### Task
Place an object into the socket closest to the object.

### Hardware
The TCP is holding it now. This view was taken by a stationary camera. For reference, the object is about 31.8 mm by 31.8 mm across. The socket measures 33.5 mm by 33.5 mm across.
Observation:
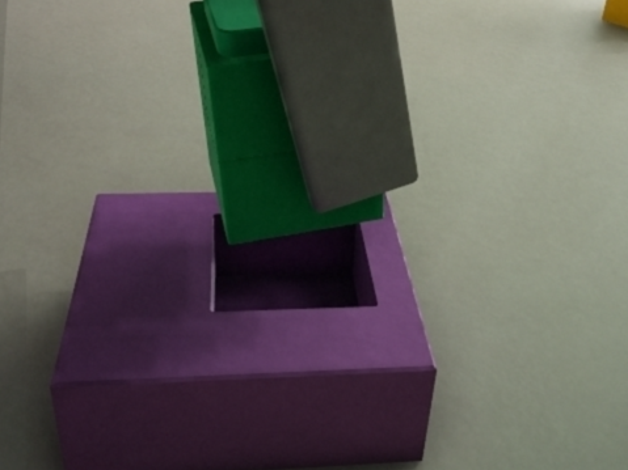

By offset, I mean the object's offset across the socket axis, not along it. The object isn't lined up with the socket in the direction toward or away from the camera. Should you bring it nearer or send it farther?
Nearer

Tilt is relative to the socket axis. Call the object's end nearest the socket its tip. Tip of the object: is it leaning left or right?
Right.

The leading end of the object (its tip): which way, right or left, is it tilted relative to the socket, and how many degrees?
Right, 5°

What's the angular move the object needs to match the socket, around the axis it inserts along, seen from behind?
8 degrees clockwise

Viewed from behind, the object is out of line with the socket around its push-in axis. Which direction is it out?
Counterclockwise

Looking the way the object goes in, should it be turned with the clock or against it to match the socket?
With it
